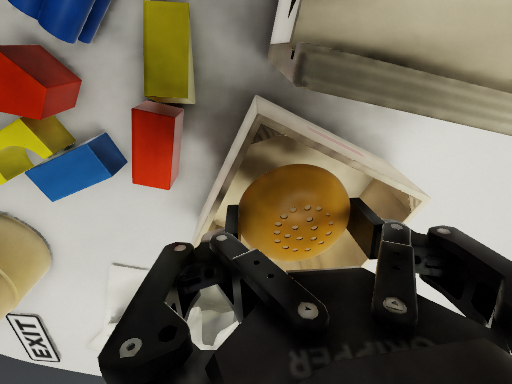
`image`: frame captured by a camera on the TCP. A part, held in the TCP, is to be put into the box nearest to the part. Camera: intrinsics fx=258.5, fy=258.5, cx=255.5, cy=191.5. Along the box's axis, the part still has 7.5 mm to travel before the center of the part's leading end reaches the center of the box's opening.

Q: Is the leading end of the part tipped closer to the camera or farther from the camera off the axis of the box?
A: Closer
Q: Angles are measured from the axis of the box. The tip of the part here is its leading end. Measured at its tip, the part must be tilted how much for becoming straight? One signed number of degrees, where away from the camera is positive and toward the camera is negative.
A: +4°
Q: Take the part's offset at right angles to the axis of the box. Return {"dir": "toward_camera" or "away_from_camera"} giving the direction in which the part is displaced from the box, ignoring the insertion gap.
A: {"dir": "toward_camera"}
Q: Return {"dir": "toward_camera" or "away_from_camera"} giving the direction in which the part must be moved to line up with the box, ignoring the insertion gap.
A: {"dir": "away_from_camera"}
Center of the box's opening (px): [299, 234]
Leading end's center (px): [292, 213]
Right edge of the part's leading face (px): [348, 199]
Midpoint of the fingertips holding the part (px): [291, 210]
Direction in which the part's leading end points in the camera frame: [-0.06, -0.53, 0.84]
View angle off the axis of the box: 40°
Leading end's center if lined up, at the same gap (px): [300, 241]
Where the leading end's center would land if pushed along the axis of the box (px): [291, 207]
